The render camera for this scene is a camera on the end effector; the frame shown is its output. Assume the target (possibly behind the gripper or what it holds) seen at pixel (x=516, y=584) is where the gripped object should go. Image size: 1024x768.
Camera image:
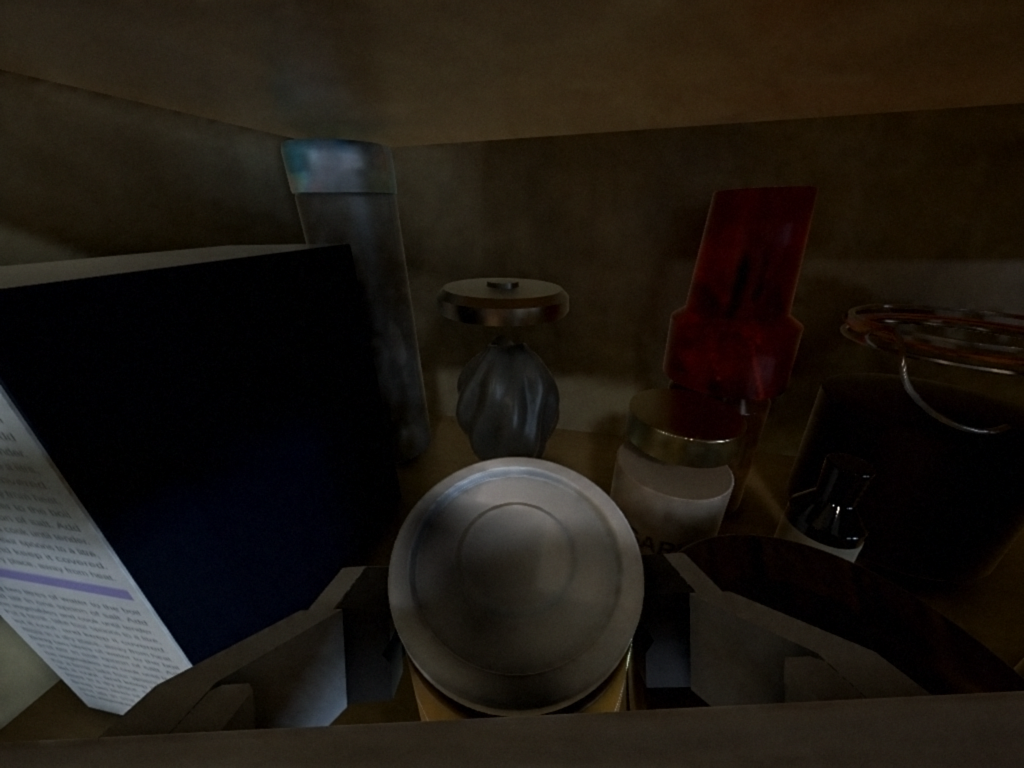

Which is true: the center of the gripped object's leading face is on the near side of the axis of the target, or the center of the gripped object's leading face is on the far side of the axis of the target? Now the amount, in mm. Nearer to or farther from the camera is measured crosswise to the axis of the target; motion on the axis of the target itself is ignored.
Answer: 0 mm
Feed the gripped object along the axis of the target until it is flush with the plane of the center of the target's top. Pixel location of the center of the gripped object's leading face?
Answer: (516, 584)
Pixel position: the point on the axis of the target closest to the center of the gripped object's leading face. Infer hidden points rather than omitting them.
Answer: (516, 560)
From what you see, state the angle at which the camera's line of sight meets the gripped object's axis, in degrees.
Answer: 29°
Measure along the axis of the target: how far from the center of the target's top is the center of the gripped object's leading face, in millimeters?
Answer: 7 mm
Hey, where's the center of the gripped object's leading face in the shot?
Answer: (515, 559)
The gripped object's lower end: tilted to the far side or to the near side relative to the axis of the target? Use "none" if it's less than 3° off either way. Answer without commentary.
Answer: Far side
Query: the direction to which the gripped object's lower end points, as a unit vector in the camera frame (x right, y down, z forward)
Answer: [0.01, 0.81, 0.58]
